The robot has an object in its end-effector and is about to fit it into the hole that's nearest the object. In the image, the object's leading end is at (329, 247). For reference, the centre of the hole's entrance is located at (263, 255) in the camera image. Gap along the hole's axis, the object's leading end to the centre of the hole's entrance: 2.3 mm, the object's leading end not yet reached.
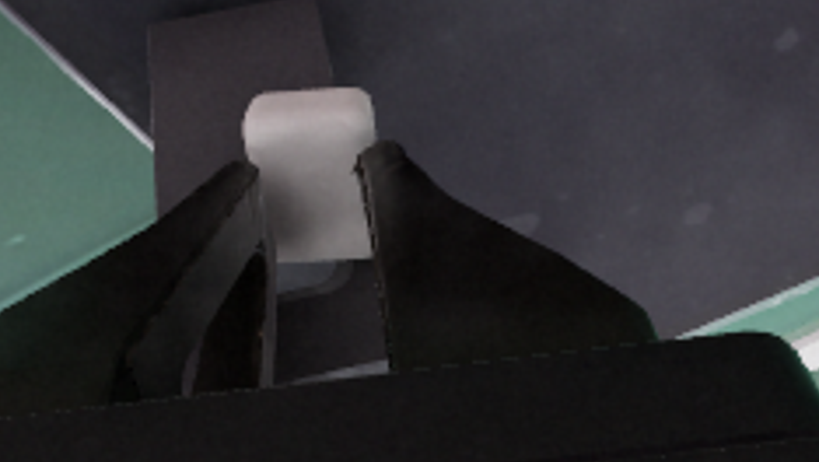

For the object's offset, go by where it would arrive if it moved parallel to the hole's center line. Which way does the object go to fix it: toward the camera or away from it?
Away from the camera, 3 mm.
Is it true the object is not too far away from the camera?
Yes
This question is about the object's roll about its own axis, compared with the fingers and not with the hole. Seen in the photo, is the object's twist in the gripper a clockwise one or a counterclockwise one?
It's a clockwise twist.
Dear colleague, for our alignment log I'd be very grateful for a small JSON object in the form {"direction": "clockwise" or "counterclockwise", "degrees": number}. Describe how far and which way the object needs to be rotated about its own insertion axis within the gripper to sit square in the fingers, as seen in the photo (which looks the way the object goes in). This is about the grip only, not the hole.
{"direction": "counterclockwise", "degrees": 6}
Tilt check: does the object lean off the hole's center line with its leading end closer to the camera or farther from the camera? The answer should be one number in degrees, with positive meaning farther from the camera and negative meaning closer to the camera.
-18
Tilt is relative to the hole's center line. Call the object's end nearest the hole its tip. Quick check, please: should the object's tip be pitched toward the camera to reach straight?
No
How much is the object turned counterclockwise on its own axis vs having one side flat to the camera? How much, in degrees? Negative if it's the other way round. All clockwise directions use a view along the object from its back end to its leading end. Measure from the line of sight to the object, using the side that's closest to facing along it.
-11
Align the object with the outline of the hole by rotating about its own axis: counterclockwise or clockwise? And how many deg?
12 degrees counterclockwise
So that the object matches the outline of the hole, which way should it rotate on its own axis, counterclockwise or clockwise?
counterclockwise
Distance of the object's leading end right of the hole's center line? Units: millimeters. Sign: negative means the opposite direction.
+10
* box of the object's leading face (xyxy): [271, 225, 385, 269]
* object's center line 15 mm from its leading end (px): (315, 165)
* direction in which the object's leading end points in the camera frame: [0.11, 0.90, 0.43]
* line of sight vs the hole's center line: 34 degrees
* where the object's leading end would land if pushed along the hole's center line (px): (330, 255)
